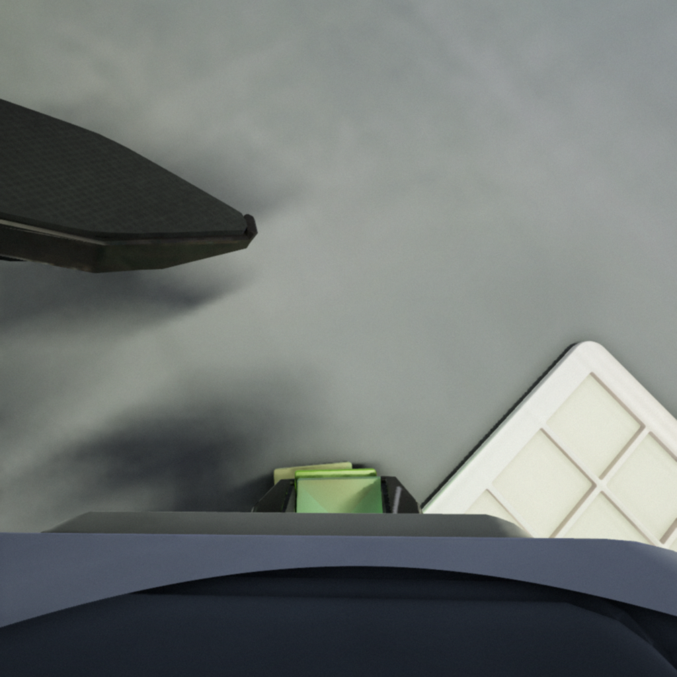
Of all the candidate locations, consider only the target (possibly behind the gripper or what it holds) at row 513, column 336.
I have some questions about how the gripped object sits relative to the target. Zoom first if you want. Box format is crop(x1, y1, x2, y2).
crop(250, 420, 430, 600)
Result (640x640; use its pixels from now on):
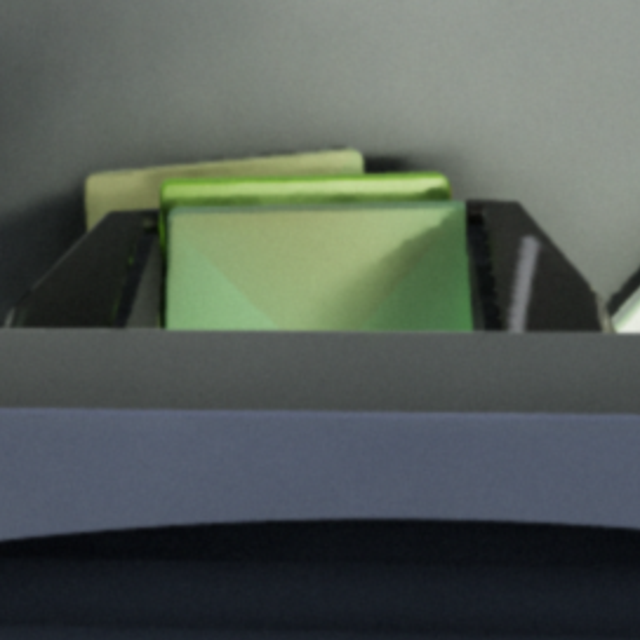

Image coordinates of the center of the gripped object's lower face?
(317, 357)

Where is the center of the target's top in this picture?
(308, 333)

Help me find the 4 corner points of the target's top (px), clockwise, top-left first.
(159, 181), (451, 173), (460, 487), (156, 501)

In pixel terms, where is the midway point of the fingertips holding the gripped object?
(321, 230)

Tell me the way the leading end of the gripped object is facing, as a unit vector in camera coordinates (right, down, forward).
[-0.14, 0.09, 0.99]

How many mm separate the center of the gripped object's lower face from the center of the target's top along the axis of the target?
Unclear from nearly end-on: roughly 0 to 9 mm. A side view would settle it.

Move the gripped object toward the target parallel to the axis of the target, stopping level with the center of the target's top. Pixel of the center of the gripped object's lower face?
(314, 350)

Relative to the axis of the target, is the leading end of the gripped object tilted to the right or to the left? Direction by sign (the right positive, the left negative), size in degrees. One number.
-2

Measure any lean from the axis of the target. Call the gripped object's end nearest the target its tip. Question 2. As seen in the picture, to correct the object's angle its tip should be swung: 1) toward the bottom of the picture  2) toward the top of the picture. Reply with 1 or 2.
1

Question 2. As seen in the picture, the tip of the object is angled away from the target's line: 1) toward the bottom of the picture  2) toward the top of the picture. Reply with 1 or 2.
2

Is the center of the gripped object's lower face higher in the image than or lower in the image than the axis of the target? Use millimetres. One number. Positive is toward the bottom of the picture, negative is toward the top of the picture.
1.5

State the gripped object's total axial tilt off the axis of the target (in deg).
6
